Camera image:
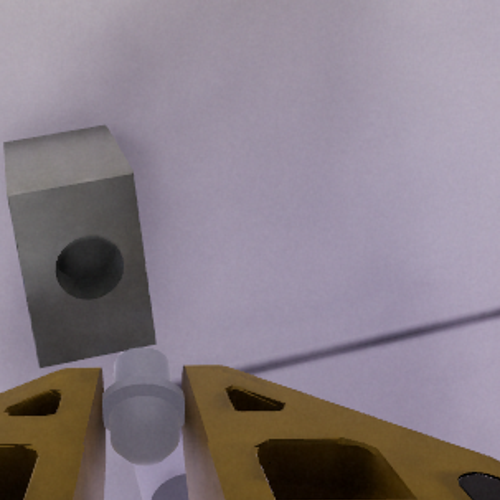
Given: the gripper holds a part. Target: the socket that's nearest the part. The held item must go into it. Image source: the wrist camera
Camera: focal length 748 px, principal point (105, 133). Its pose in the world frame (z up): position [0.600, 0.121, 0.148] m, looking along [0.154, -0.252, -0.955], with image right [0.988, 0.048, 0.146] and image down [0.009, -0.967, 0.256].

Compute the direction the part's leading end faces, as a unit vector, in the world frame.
[0.13, 0.30, -0.94]

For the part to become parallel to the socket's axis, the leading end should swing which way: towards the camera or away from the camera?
away

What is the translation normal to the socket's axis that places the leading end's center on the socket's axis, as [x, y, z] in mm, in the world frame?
[-3.0, -0.2, 0.0]

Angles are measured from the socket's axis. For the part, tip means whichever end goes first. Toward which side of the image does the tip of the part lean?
Right

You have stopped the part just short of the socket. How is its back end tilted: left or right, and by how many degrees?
Left, 13°

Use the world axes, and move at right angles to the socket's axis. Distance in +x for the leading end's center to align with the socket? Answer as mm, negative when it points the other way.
-3

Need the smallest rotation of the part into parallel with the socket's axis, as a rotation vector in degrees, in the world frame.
[-18, 8, 0]
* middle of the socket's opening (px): (89, 268)
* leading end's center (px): (141, 366)
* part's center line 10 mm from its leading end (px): (144, 433)
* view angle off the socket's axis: 26°
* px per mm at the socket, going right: 5.9
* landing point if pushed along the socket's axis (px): (107, 267)
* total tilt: 19°
